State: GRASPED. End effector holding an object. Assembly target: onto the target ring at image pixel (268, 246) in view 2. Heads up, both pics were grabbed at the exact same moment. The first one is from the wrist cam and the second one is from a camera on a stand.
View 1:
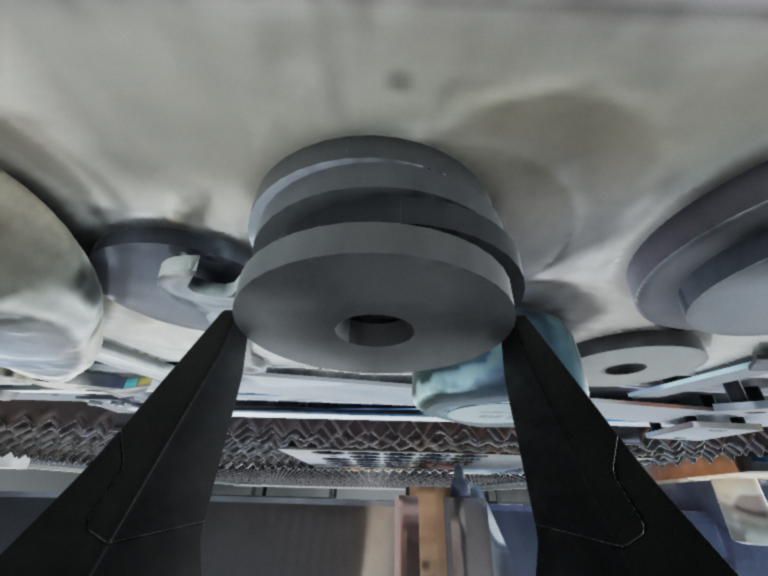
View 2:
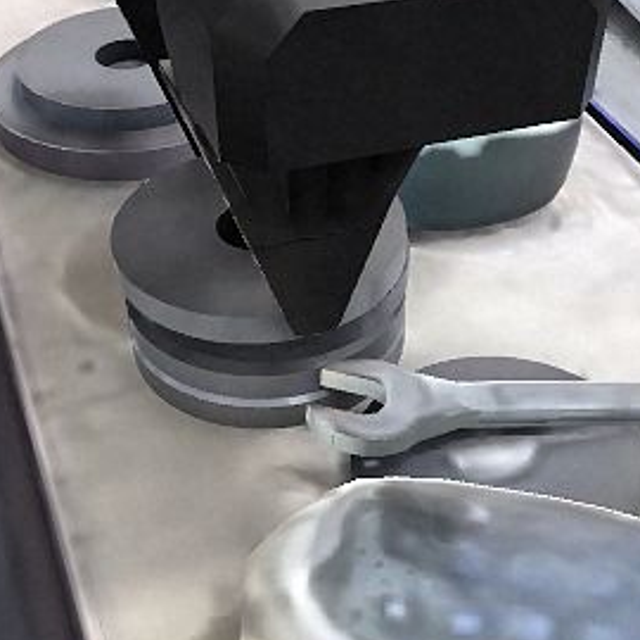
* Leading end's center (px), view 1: (375, 307)
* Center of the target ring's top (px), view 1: (393, 303)
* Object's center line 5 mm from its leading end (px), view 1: (375, 323)
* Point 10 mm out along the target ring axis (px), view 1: (393, 335)
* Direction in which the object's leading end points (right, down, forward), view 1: [0.01, -0.86, 0.51]
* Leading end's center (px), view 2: (261, 250)
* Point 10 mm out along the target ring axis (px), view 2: (266, 213)
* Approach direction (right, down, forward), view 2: [0.00, 0.65, 0.76]
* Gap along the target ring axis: 3.2 mm
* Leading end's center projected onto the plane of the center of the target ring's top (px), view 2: (262, 260)
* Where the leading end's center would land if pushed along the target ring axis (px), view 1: (375, 297)

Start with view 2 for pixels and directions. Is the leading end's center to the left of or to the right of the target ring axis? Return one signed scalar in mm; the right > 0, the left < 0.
-1.9

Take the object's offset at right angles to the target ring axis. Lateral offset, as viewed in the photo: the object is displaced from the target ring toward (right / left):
Left

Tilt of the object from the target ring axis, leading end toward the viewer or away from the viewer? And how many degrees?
Toward, 0.4°

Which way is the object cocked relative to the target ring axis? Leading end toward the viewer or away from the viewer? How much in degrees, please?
Toward, 0.4°

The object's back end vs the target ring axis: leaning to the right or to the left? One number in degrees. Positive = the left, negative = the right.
+0.9

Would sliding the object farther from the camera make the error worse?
No

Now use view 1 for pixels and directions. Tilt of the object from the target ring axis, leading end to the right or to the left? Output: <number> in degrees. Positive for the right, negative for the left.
-0.6
